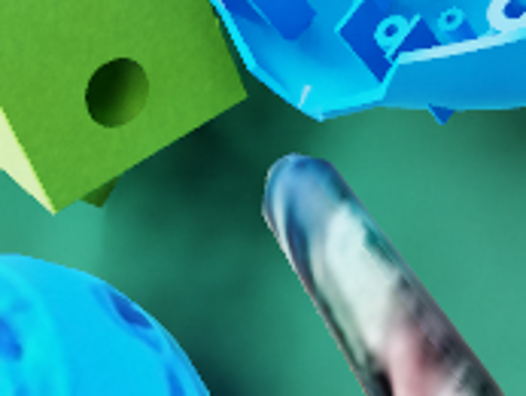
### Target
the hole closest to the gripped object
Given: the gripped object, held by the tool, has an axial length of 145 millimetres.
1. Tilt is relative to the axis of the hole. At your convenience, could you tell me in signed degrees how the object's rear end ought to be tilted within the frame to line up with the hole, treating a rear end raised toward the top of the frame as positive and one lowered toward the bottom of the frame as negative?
+21°

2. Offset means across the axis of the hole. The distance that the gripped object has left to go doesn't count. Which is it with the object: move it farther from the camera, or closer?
Move it farther from the camera, 2 mm.
